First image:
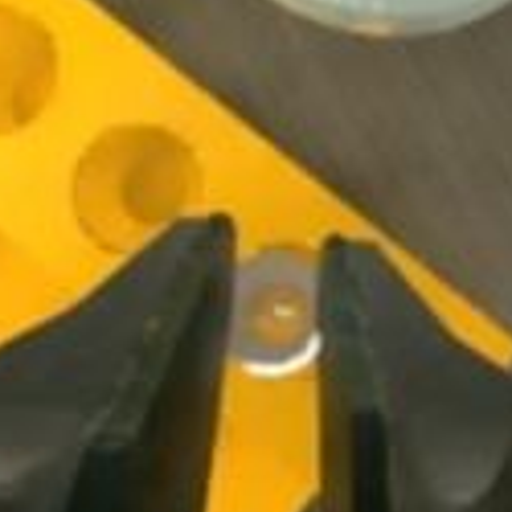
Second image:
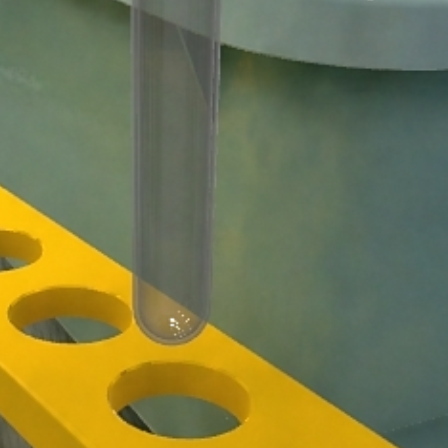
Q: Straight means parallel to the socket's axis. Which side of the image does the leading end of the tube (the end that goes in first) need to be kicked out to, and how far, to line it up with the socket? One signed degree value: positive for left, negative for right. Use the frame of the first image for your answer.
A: 4°
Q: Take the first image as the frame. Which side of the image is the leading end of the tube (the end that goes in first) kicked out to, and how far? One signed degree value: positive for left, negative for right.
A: -4°
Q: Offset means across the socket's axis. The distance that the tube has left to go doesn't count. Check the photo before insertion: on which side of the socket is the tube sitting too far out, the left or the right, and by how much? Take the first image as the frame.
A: The left, 2.1 mm
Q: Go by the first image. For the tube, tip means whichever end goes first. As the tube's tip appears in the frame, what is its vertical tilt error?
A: Tip tilted down
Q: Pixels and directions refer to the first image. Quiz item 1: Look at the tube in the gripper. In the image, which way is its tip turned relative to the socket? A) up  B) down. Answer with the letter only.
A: B
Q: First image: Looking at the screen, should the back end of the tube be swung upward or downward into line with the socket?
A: downward
